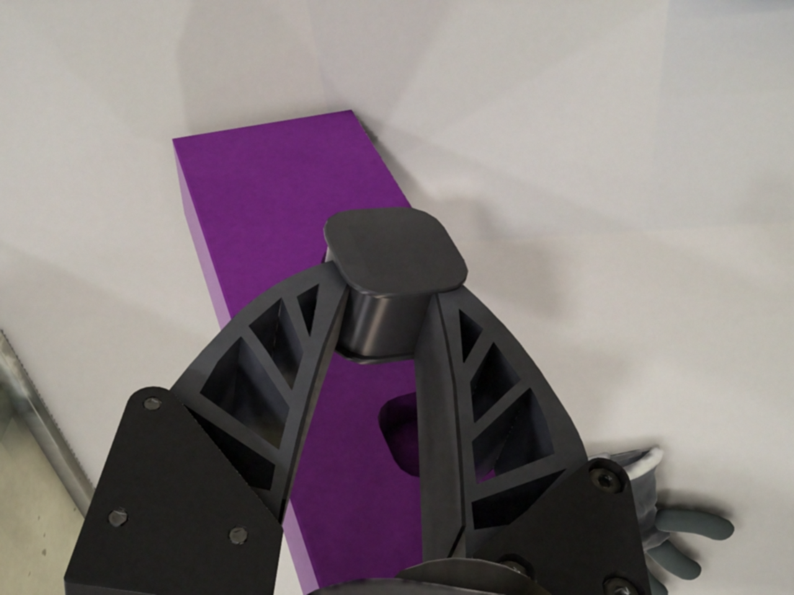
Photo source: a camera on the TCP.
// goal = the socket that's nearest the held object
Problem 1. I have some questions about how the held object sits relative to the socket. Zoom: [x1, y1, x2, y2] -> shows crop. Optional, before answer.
[160, 115, 640, 595]
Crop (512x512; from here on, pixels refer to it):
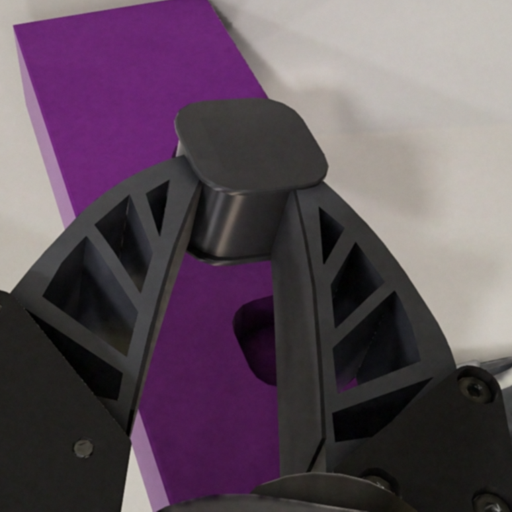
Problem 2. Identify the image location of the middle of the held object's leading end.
[231, 219]
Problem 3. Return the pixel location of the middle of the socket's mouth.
[294, 335]
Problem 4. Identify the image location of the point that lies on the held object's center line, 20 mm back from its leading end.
[250, 145]
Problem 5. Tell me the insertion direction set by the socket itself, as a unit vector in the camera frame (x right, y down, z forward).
[-0.03, 0.73, 0.68]
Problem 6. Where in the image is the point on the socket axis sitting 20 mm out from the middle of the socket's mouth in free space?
[300, 280]
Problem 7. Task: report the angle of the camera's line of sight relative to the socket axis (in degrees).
39°
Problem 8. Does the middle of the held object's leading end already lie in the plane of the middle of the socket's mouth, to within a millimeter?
no
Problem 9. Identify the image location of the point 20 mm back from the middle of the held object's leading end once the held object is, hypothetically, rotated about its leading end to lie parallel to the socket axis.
[233, 144]
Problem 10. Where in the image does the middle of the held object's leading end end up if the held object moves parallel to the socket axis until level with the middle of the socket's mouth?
[228, 356]
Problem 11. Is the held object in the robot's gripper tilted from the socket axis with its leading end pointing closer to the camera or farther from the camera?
closer
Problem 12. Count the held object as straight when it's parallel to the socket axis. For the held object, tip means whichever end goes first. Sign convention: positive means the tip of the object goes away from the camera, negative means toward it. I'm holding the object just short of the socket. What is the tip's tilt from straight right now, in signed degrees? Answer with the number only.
-2
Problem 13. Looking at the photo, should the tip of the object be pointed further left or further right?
It should be pointed further right.
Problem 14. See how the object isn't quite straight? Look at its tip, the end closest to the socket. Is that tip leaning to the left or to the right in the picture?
Left
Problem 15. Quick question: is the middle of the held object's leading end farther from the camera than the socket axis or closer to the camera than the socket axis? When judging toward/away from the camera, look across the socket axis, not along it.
closer
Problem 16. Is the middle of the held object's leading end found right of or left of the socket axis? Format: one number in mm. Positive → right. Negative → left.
-15.7
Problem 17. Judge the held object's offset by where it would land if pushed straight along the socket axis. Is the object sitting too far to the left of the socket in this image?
Yes
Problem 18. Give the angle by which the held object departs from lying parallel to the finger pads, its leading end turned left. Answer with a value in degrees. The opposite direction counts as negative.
0
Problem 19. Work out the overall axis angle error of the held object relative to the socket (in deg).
10°
